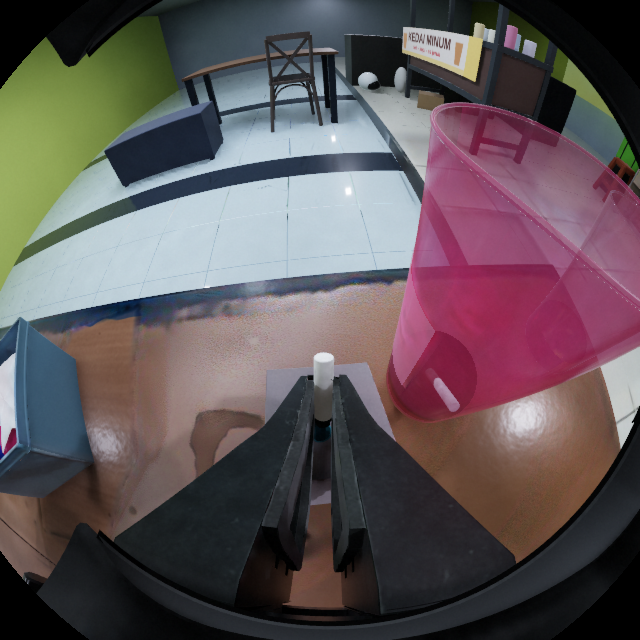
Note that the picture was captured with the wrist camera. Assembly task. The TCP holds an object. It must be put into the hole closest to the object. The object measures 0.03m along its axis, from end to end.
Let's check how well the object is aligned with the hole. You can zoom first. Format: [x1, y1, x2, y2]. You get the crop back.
[240, 370, 360, 490]
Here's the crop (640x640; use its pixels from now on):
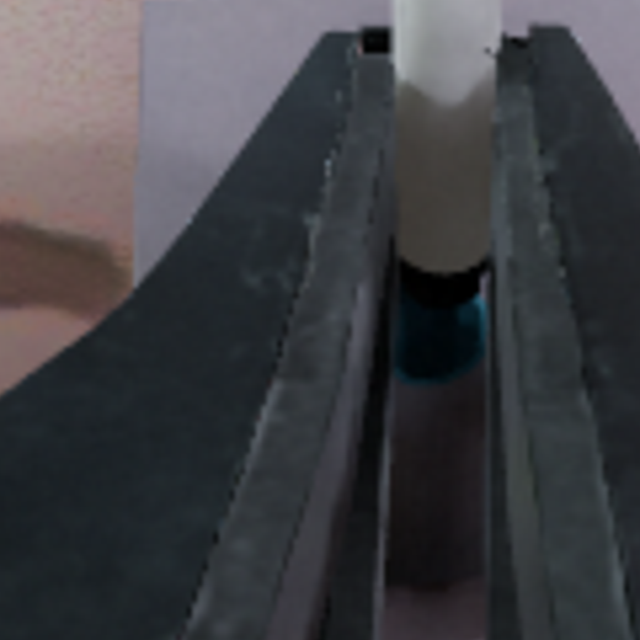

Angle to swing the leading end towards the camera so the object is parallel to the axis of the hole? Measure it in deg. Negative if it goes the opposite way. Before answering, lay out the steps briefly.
Leading end at x=440, y=299
20 mm back along its center line: x=443, y=69
If it were straight, that would be at x=445, y=116
The difference has a component of 52.4 px away from the camera
At about 11.77 px/mm, that's 52.4 / 11.77 = 4.5 mm
Its rear end leans asin(4.5 / 20) = 13° that way, so its leading end points towards the camera
Answer: -13

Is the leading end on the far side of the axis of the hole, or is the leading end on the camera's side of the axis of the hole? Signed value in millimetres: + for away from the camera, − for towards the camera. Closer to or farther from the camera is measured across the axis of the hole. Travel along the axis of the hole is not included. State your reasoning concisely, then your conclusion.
Leading end at x=440, y=299, hole at x=432, y=331
Gap along the axis ≈ 7.0 mm
Pushed straight in, it lands at x=438, y=351
Its miss has a component of 19.7 px towards the camera
Scale that way ≈ 10.96 px/mm
Offset = 19.7 / 10.96 = 1.8 mm
Answer: -1.8

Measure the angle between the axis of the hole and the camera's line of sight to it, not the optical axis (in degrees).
33

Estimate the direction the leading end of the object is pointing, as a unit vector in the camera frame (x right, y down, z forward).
[0.00, 0.94, 0.35]

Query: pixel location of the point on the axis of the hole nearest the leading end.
x=433, y=279

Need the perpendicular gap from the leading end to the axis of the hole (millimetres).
1.9
